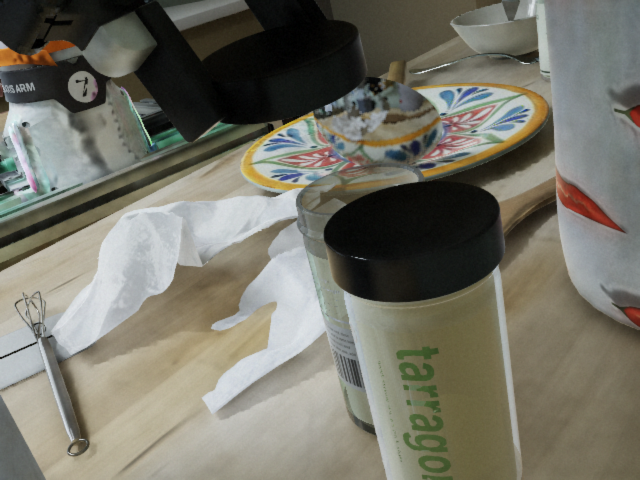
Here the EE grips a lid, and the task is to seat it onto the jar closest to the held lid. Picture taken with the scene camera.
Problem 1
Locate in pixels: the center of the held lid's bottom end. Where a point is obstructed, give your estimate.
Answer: [286, 88]

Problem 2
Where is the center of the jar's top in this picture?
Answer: [358, 186]

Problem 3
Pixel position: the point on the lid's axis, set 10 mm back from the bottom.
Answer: [277, 57]

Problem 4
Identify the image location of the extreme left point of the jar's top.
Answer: [294, 201]

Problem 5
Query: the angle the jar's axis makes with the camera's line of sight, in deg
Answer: 69.2°

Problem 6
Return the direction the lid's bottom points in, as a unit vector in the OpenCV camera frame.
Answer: [0.23, 0.82, 0.53]

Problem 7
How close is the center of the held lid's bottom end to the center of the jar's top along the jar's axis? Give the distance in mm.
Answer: 42.4 mm

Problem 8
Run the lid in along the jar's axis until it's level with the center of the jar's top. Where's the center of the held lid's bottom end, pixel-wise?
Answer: [315, 209]

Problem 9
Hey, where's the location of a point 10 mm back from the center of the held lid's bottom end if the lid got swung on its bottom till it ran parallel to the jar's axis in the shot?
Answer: [278, 56]

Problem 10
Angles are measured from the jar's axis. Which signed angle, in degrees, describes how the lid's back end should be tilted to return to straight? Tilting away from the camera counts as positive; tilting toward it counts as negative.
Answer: +7.4°

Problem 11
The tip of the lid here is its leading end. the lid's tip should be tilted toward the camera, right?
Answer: yes

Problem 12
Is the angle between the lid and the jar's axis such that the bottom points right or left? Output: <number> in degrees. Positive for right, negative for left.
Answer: 1.4

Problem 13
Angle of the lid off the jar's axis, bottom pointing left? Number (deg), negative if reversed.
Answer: -1.4

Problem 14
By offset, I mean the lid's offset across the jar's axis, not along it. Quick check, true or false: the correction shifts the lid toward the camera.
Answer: False

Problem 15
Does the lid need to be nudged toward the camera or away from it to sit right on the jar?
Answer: Away from it

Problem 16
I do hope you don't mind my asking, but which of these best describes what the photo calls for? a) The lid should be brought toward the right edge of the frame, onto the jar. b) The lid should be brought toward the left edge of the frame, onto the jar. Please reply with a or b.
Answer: a

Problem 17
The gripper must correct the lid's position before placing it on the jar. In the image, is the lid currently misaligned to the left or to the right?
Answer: To the left
